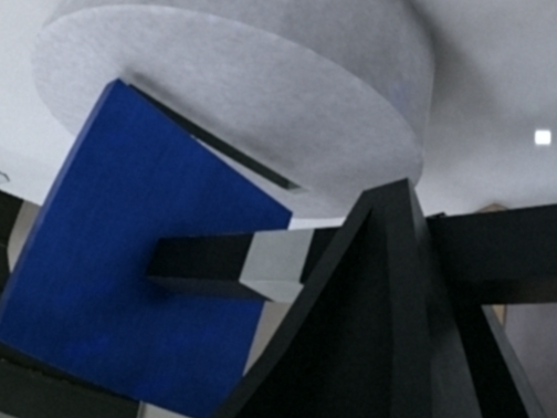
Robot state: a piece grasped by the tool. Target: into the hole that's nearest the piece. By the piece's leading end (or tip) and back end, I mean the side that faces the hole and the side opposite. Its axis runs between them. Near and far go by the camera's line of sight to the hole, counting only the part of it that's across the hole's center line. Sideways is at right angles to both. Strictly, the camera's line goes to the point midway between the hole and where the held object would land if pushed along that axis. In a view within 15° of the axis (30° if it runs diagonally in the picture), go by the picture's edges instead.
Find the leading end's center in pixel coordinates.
x=206, y=154
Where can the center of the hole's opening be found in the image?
x=216, y=143
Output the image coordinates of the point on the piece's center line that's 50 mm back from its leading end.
x=146, y=304
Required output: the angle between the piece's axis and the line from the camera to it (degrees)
65°
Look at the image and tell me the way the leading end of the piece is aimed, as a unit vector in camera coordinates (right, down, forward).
[0.20, -0.81, 0.55]
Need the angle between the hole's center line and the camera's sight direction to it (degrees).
67°
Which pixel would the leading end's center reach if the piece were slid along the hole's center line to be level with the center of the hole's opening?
x=215, y=125
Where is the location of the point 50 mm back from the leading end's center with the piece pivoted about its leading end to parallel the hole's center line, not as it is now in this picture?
x=164, y=311
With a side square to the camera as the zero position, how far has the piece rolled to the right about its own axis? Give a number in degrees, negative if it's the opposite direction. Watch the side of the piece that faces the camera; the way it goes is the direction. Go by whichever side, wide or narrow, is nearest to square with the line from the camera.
29
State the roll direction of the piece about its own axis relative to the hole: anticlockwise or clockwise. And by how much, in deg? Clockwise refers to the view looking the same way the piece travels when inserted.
Clockwise, 1°
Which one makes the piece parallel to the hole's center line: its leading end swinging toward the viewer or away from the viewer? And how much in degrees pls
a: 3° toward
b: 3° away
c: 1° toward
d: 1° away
a
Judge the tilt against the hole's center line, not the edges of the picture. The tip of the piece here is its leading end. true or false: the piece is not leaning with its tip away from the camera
false
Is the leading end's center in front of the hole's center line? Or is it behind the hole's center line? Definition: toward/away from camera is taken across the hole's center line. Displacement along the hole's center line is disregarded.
In front
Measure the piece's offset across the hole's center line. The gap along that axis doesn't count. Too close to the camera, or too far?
Too close.
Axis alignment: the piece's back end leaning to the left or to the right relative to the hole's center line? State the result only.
Left
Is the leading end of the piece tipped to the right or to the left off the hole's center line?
Right
